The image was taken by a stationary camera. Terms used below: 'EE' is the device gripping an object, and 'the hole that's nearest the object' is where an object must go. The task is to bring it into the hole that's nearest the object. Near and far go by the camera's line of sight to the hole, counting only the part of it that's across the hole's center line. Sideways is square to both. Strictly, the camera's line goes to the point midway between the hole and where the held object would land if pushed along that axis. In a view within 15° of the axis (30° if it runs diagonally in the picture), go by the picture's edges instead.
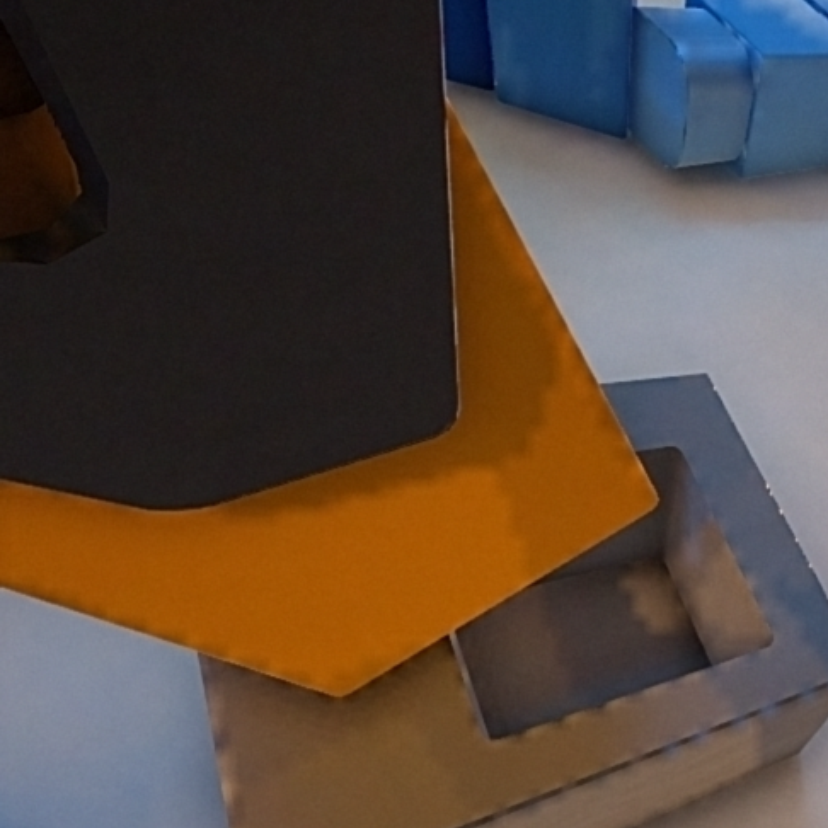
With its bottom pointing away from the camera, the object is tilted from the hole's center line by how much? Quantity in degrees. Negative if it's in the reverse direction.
3
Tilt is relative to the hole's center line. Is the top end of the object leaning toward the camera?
Yes
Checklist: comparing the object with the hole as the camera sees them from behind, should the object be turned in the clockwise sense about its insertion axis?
Yes
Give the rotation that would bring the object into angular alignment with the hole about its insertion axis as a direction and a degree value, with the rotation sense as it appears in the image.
clockwise 10 deg
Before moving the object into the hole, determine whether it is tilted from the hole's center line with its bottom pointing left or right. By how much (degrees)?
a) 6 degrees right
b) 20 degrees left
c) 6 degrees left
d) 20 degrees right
d
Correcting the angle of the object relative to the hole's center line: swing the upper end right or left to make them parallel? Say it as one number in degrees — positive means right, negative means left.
20
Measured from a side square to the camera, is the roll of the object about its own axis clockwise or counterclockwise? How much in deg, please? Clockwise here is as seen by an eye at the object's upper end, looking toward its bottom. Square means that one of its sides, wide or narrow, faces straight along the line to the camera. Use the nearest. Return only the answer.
11 degrees clockwise
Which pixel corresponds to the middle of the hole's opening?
(597, 569)
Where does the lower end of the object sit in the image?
(436, 477)
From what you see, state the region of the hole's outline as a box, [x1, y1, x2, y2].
[402, 444, 777, 744]
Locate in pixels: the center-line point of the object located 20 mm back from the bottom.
(257, 310)
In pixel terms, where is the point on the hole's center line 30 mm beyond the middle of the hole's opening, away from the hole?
(599, 371)
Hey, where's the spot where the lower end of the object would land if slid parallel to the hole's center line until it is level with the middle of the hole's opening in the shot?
(458, 550)
